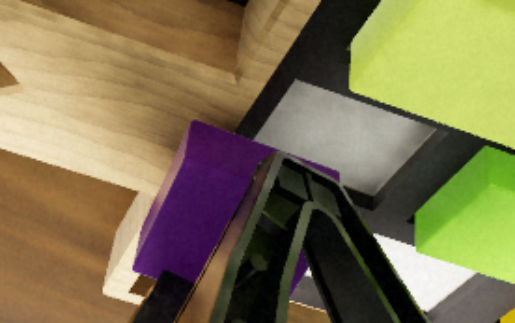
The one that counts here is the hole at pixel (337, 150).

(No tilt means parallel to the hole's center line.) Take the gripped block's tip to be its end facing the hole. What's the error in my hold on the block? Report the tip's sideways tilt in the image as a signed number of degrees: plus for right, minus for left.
-3°

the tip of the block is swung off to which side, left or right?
left

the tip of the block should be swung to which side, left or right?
right

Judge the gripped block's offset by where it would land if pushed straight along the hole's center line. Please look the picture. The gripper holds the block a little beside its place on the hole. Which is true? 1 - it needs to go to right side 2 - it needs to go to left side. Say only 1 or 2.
1

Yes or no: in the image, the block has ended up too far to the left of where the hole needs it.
Yes

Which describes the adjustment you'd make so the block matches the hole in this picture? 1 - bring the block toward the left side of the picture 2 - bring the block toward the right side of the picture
2

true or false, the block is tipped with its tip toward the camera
false

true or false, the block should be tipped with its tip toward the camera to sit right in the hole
true
